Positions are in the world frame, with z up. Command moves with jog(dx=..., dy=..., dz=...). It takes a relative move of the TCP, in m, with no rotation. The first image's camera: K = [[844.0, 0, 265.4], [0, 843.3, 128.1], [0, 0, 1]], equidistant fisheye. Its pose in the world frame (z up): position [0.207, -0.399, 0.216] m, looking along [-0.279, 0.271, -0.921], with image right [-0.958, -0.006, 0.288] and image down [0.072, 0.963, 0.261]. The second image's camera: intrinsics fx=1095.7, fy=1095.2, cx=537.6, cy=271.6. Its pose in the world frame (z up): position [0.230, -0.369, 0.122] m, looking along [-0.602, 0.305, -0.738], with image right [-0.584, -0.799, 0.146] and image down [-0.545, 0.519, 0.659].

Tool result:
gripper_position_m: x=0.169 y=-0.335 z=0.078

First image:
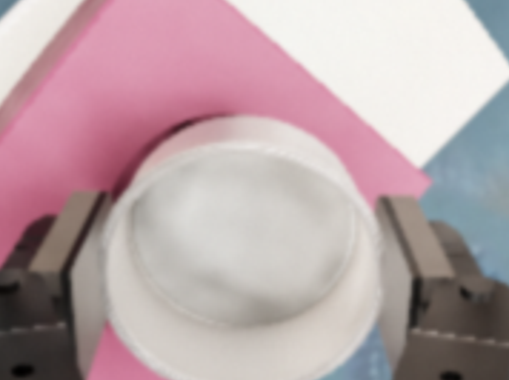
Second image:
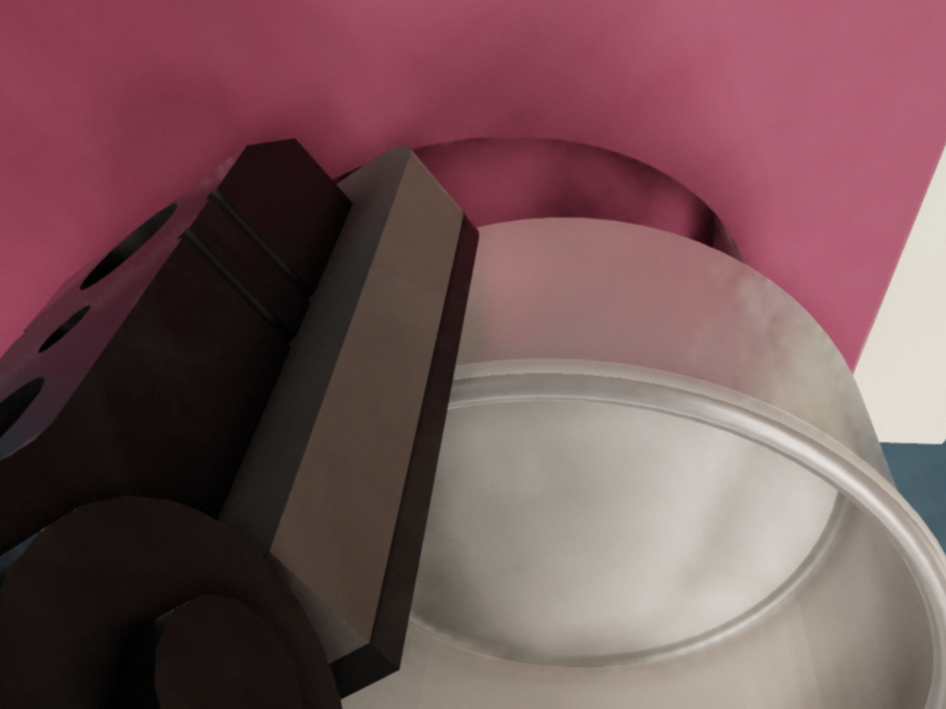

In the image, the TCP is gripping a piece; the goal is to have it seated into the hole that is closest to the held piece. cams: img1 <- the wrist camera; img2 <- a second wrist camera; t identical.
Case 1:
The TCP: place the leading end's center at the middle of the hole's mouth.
jog(dx=0.001, dy=0.005, dz=-0.015)
